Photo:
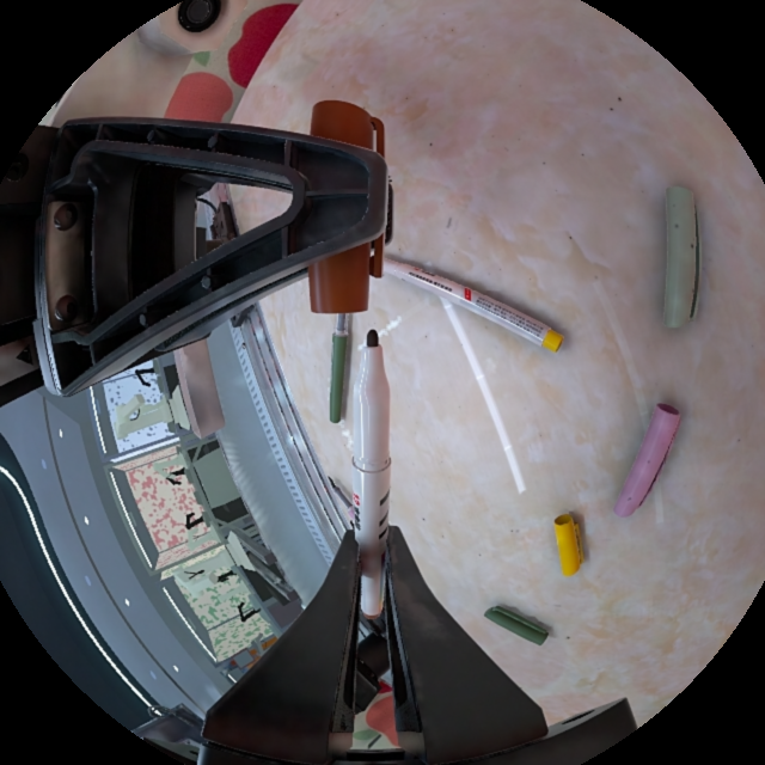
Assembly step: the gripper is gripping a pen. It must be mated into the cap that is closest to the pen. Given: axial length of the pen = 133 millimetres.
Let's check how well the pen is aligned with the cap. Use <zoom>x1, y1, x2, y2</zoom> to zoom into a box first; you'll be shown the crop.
<zoom>290, 290, 480, 480</zoom>
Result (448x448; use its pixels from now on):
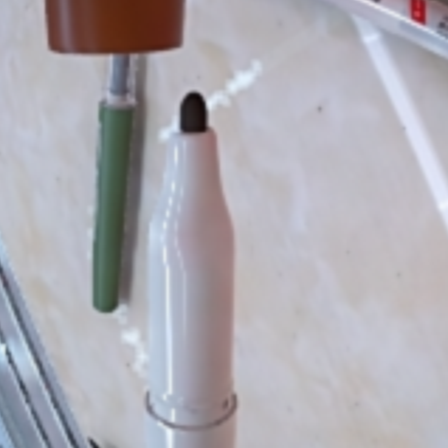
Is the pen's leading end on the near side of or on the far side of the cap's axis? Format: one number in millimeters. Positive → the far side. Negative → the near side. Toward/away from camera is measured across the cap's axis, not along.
3.2
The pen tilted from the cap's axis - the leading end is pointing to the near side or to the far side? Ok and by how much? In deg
5° to the near side
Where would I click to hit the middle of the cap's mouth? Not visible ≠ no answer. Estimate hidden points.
x=115, y=47
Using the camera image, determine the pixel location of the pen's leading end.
x=193, y=91
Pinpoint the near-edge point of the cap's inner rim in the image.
x=112, y=54
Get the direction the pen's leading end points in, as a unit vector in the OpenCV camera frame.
[0.02, -0.91, -0.41]
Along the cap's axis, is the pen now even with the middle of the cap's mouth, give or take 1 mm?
No
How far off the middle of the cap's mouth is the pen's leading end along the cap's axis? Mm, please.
4.2 mm
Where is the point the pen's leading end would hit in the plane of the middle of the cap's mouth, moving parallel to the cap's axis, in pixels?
x=193, y=42
